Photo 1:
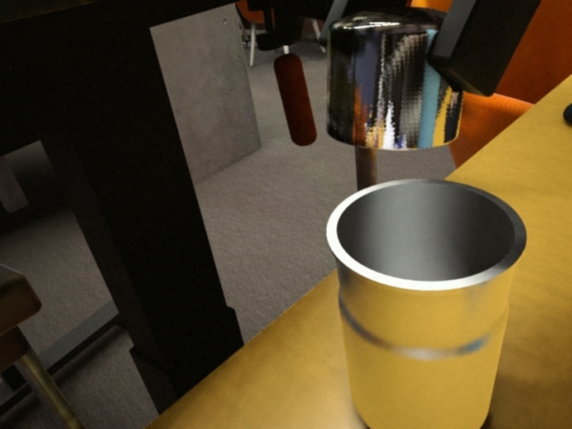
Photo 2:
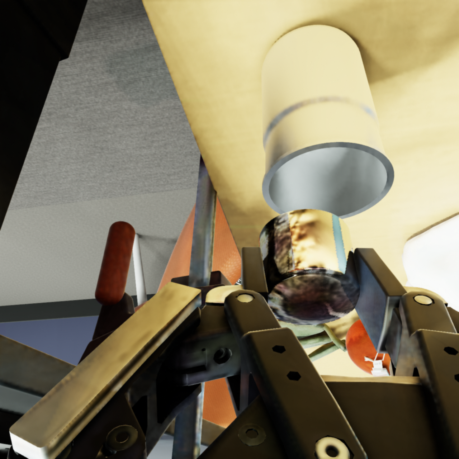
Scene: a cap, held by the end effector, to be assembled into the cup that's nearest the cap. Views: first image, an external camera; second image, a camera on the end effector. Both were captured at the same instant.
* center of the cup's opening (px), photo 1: (420, 227)
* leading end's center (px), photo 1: (390, 132)
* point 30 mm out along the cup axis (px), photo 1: (423, 136)
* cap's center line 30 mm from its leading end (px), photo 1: (399, 21)
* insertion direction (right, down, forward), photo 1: [0.14, 0.83, 0.54]
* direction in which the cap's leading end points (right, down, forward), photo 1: [0.02, 0.90, 0.43]
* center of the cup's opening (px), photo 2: (326, 185)
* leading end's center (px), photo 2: (304, 239)
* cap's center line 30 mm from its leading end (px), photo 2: (309, 300)
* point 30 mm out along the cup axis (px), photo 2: (334, 243)
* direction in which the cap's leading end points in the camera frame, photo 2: [0.05, -0.74, 0.67]
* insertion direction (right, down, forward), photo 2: [0.01, -0.85, 0.53]
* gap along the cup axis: 28 mm
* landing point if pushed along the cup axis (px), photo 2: (298, 185)
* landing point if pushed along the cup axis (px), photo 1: (391, 212)
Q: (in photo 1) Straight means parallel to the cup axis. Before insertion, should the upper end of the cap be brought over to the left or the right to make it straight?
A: left
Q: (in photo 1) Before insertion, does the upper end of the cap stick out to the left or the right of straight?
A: right
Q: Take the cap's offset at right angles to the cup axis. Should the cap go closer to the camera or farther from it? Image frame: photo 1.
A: Closer
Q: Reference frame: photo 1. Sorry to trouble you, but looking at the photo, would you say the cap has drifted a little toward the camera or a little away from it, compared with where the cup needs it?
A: away
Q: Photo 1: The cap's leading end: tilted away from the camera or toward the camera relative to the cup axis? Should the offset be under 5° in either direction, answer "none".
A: toward
